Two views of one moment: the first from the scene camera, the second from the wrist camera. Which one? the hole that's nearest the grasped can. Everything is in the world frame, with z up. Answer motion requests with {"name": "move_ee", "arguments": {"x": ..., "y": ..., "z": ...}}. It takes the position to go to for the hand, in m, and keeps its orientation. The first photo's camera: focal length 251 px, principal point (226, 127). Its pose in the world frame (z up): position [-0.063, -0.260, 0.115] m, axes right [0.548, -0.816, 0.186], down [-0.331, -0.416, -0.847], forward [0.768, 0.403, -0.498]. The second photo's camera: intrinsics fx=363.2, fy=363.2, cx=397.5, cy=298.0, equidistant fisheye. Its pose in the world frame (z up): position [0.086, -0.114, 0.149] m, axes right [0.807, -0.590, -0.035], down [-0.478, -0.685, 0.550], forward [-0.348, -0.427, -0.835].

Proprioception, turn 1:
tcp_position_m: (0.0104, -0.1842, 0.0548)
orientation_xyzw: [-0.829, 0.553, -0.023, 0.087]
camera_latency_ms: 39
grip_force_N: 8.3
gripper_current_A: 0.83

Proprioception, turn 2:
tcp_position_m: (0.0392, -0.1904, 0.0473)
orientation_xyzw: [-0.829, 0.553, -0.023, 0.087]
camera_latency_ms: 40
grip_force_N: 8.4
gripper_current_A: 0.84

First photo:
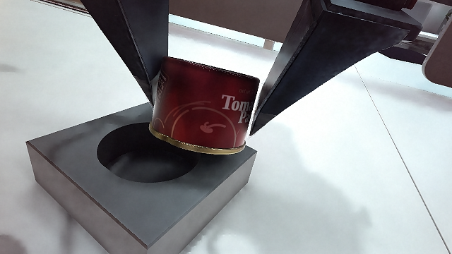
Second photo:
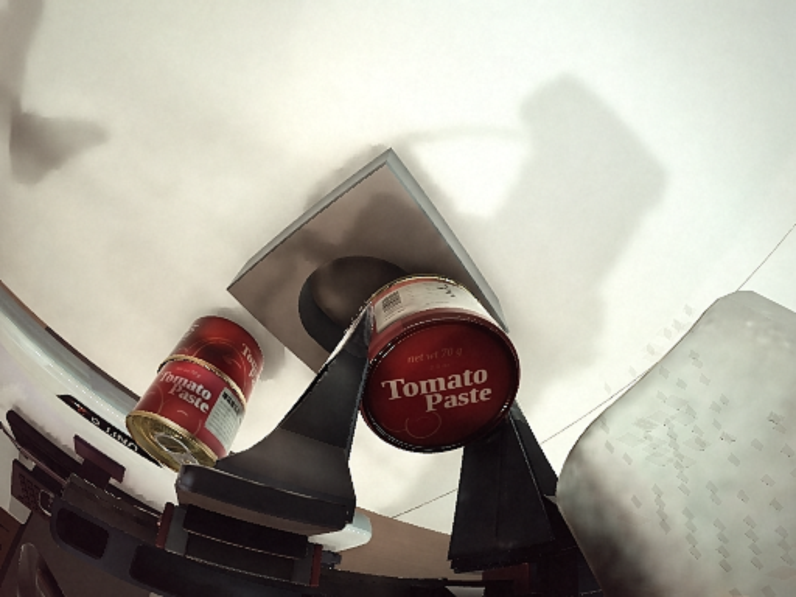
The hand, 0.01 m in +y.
{"name": "move_ee", "arguments": {"x": 0.0392, "y": -0.1804, "z": 0.0473}}
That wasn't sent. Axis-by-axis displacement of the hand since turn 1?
(0.0288, -0.0062, -0.0075)
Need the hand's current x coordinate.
0.0392 m
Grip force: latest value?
8.4 N
